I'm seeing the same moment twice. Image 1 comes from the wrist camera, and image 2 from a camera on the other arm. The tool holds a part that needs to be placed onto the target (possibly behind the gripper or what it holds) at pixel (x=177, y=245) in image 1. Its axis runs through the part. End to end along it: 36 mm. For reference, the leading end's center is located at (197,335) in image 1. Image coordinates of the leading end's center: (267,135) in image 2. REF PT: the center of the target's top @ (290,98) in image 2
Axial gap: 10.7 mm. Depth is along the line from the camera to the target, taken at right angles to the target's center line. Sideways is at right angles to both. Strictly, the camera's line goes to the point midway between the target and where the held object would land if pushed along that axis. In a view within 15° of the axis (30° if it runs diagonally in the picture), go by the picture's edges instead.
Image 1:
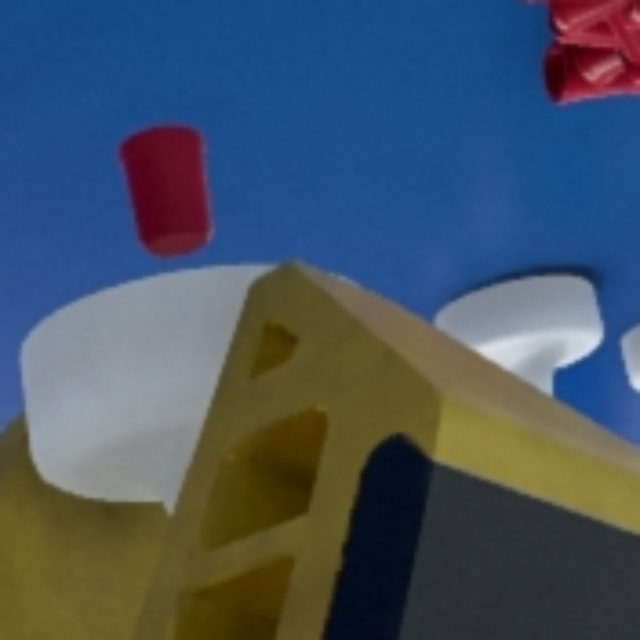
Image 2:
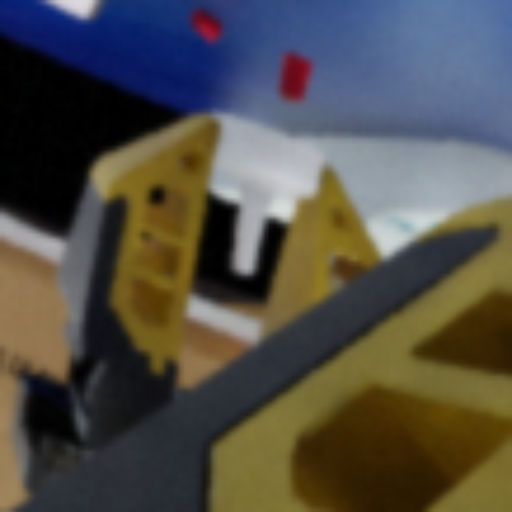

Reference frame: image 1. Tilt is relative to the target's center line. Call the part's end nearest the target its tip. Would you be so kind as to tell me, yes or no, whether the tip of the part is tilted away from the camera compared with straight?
Yes
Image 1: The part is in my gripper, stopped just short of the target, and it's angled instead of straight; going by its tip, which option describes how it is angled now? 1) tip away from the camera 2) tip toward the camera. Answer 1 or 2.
1
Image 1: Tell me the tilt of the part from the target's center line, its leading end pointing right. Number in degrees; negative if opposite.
+1
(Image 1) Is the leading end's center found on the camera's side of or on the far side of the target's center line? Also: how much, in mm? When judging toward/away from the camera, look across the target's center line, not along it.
camera's side, 4.5 mm
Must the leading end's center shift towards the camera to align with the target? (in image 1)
no
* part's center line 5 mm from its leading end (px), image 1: (204,387)
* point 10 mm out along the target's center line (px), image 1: (193,343)
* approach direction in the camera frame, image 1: [-0.15, -0.95, 0.27]
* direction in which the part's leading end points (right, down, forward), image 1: [-0.13, -0.95, 0.30]
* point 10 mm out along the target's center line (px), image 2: (282,136)
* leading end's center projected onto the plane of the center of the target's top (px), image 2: (275,94)
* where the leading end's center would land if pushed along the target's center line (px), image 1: (179,226)
